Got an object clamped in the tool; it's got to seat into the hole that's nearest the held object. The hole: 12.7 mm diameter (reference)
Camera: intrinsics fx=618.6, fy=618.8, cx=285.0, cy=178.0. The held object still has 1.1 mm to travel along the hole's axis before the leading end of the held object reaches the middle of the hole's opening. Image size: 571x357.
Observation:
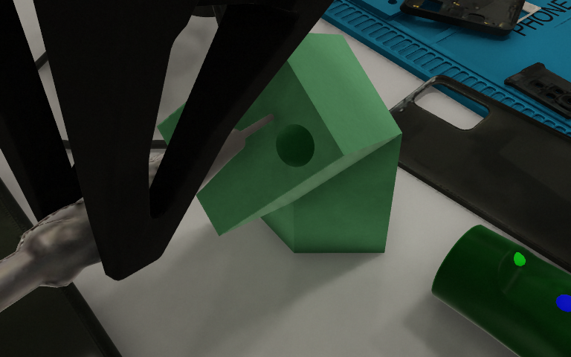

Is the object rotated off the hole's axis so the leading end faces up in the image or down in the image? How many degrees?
13° up
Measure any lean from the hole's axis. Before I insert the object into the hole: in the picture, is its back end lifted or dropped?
Dropped
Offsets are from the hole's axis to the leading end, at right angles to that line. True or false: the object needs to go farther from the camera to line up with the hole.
False
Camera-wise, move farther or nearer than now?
Nearer
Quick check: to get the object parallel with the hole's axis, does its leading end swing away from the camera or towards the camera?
Away
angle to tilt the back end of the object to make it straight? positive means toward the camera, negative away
+9°
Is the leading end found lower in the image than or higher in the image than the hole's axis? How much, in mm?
9.8 mm higher
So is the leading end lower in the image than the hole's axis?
No
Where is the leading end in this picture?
(271,117)
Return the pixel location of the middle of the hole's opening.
(294,145)
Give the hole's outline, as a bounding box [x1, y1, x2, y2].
[275, 124, 314, 166]
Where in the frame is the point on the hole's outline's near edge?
(313,141)
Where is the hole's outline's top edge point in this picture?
(289,124)
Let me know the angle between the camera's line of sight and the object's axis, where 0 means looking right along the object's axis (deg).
40
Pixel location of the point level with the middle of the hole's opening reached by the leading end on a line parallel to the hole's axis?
(273,116)
